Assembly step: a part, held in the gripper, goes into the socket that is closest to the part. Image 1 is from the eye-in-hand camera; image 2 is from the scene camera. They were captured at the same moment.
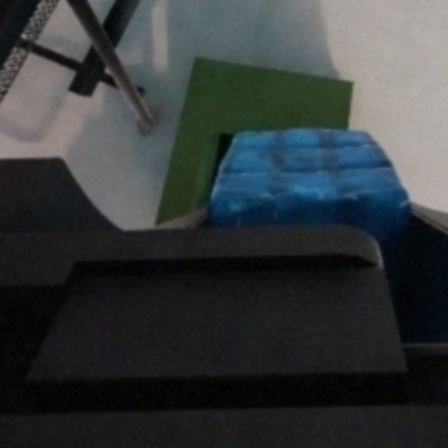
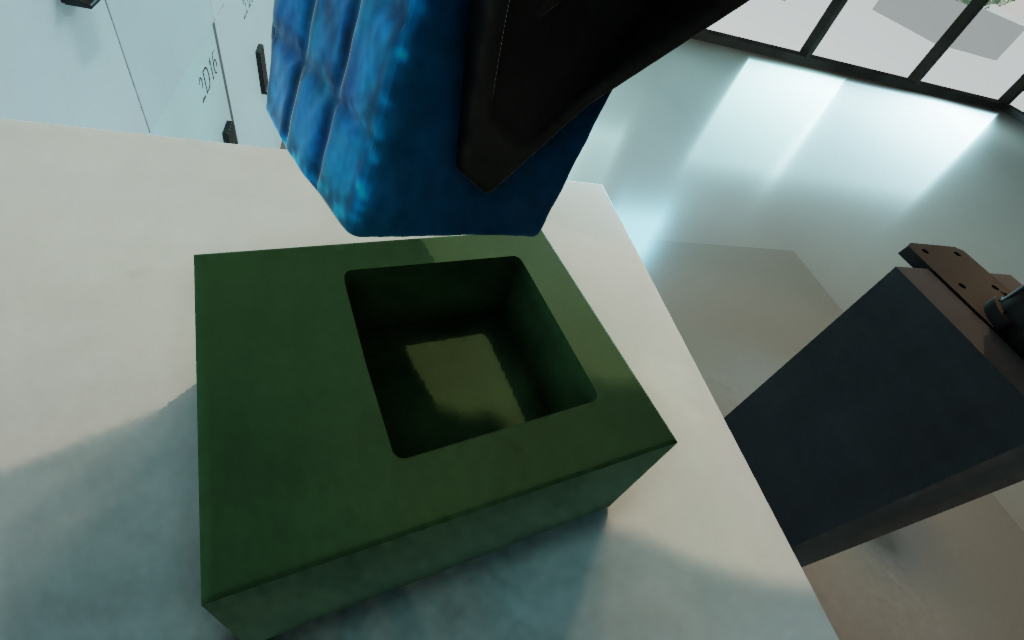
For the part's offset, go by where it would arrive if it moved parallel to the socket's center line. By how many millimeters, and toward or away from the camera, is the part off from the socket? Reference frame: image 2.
20.6 mm away from the camera.

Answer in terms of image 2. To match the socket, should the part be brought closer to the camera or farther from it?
Closer

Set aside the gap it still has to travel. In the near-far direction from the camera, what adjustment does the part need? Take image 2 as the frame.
Move it nearer the camera.

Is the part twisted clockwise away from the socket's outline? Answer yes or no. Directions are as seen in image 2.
No

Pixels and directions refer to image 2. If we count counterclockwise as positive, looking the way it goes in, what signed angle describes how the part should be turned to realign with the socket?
-10°

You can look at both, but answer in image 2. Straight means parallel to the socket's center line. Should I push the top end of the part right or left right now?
Left

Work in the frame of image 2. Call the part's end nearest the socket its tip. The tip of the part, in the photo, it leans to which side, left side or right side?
left

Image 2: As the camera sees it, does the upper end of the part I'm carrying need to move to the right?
No

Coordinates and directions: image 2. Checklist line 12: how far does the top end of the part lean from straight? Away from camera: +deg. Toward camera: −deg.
13°

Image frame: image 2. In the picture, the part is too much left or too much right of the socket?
Too much left

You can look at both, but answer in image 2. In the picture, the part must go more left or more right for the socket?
More right

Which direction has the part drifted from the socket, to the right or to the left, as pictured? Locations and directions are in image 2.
It has drifted to the left.
